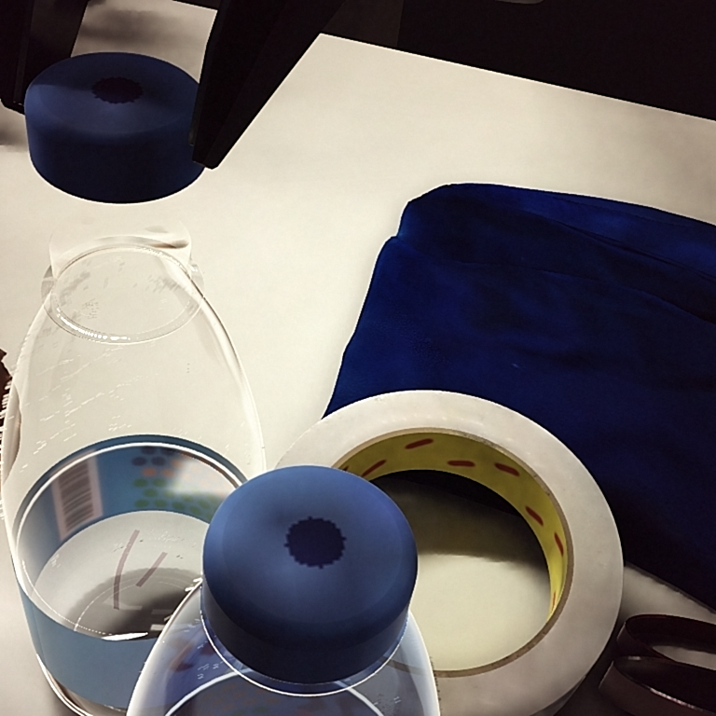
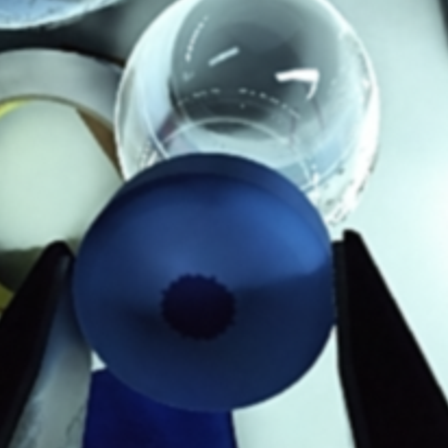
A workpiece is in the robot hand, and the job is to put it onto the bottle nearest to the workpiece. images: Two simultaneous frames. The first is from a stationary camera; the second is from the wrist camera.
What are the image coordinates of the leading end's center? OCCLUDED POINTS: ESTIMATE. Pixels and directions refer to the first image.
(120, 153)
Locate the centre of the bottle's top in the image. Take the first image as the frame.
(123, 284)
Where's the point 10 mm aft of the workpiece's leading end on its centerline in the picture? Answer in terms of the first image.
(118, 105)
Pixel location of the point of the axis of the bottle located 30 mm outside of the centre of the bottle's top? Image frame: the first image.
(115, 159)
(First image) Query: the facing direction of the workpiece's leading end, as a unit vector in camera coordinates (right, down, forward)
[-0.13, 0.70, 0.70]
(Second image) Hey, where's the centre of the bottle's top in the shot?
(230, 185)
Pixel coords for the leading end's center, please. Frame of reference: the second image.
(212, 266)
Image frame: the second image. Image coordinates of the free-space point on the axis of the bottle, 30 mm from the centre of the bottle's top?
(212, 253)
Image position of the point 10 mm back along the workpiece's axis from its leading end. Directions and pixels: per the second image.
(202, 299)
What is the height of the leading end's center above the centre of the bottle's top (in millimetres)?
30.2
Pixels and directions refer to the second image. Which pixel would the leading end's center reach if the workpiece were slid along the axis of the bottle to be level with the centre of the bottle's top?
(229, 195)
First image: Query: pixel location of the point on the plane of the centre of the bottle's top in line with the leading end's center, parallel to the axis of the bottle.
(128, 279)
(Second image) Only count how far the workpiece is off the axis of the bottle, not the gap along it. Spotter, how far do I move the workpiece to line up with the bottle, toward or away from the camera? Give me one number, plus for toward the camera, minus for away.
+1.8 mm
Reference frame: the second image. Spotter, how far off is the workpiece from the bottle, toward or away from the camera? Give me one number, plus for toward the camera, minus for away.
-1.8 mm
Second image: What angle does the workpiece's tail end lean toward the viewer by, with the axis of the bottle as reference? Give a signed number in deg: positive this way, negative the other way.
0
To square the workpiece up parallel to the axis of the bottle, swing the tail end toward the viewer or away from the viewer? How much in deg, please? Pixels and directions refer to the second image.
0°
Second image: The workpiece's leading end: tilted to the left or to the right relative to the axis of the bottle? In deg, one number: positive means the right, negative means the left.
1
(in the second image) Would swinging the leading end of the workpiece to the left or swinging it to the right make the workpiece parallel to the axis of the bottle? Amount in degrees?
1° left
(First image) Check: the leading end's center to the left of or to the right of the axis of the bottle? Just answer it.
Right
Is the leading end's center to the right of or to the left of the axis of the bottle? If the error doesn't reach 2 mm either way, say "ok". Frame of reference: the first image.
ok
